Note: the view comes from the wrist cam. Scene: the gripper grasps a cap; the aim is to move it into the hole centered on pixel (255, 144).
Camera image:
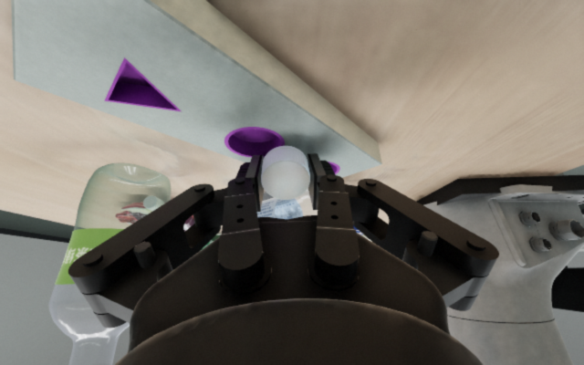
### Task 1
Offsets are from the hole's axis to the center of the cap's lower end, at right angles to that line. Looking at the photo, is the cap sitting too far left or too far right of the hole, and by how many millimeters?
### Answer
Too far right, 19.1 mm
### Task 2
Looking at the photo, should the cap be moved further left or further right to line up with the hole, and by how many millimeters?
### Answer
Further left, 19.1 mm
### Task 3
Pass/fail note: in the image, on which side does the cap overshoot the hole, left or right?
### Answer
Right
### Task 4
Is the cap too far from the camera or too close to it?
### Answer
Too far from the camera, by 14.0 mm.
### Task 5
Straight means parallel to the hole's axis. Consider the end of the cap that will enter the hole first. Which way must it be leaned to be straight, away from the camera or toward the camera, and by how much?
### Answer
Toward the camera, 34°
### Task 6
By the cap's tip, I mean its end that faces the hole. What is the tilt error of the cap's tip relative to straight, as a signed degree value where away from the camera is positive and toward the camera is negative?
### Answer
+34°
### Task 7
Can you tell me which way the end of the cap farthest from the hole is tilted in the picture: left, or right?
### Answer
Left
